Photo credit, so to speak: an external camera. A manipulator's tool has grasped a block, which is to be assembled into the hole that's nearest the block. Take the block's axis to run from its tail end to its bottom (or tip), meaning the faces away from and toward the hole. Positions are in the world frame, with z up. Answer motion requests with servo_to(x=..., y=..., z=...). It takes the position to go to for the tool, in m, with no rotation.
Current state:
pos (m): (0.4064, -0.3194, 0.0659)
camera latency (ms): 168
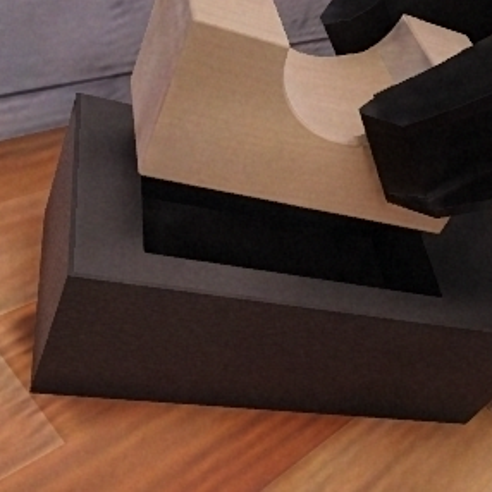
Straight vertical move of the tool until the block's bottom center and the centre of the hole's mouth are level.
servo_to(x=0.4064, y=-0.3194, z=0.0522)

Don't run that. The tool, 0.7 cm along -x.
servo_to(x=0.3994, y=-0.3194, z=0.0659)
